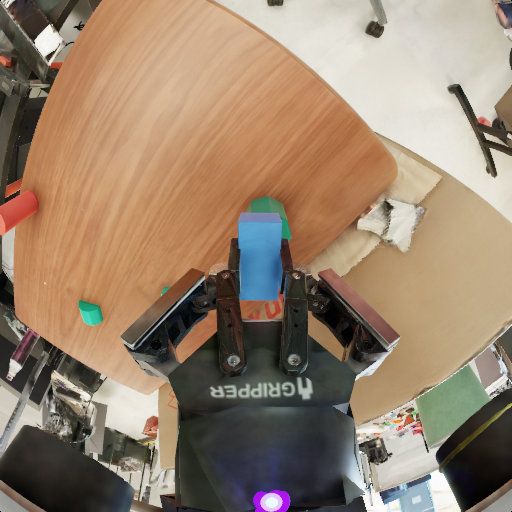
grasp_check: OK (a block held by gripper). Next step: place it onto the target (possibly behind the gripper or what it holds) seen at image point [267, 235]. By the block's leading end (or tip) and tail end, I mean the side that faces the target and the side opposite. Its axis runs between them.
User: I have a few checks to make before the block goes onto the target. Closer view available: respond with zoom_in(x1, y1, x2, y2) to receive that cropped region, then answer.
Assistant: zoom_in(210, 200, 320, 310)
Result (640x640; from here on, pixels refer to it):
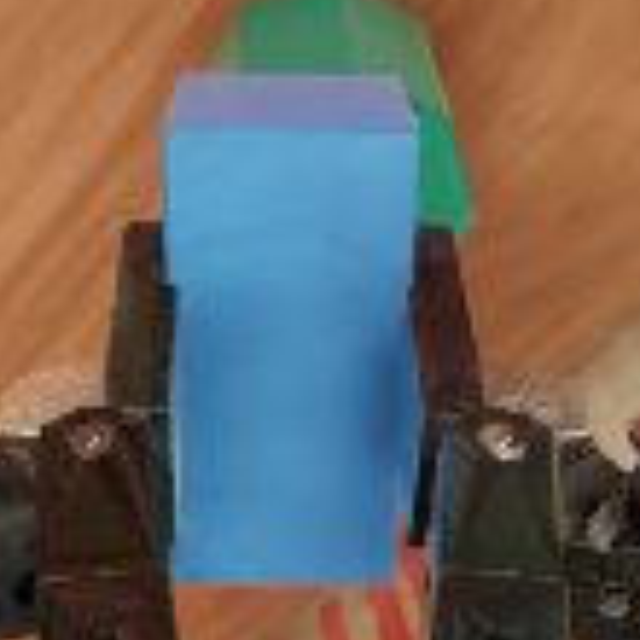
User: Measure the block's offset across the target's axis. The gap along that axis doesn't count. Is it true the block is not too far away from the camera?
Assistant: No
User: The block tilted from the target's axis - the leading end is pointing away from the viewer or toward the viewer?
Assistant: away
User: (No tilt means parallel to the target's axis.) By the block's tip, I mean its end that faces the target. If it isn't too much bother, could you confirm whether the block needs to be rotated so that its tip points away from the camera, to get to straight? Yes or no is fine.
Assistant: No
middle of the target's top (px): (334, 205)
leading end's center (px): (284, 286)
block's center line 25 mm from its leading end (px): (288, 357)
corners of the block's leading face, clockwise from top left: (177, 71), (399, 74), (380, 480), (180, 478)
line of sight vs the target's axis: 28°
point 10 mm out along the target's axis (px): (338, 240)
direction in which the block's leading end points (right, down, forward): [-0.01, -0.37, 0.93]
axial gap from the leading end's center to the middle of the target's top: 6.5 mm
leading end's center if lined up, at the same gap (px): (337, 228)
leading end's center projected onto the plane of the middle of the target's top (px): (283, 262)
